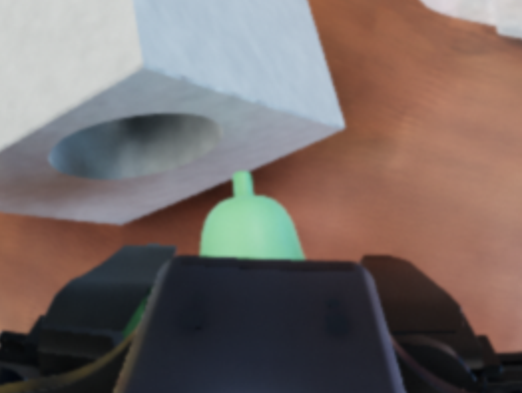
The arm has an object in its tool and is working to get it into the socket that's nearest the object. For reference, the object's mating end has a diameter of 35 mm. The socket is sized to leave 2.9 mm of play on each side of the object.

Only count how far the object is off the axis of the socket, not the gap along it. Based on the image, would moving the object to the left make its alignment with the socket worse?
No
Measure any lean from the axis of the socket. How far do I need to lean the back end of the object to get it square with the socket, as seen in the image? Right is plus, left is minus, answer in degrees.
7°
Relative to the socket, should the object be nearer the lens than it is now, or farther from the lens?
Nearer
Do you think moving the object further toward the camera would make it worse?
No
